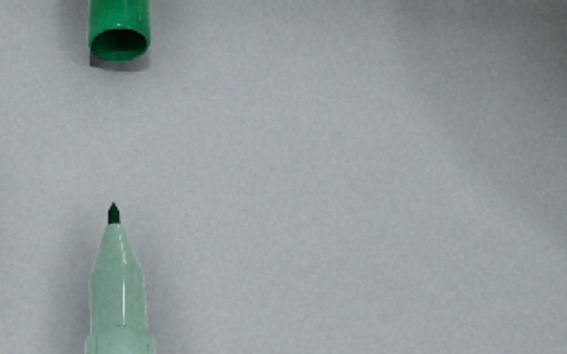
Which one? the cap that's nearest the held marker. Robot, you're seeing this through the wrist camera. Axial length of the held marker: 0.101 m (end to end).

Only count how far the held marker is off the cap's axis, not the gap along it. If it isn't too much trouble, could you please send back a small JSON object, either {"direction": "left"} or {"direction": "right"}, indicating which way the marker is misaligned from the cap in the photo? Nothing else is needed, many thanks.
{"direction": "left"}
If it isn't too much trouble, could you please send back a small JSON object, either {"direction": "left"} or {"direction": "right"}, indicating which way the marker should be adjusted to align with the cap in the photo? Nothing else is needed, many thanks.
{"direction": "right"}
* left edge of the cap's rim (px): [91, 45]
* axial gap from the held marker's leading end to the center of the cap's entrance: 29.7 mm
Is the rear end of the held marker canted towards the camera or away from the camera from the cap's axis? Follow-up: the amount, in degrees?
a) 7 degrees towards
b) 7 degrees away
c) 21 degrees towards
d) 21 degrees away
a
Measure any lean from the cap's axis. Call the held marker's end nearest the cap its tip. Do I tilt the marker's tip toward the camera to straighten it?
Yes.
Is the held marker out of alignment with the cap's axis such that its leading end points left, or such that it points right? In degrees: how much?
left, 2 degrees
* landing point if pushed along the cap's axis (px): [113, 35]
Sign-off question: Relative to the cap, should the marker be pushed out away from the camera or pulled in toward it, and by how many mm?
Out away from the camera, 2.5 mm
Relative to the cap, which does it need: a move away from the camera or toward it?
away
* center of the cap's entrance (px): [119, 44]
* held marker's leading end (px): [113, 201]
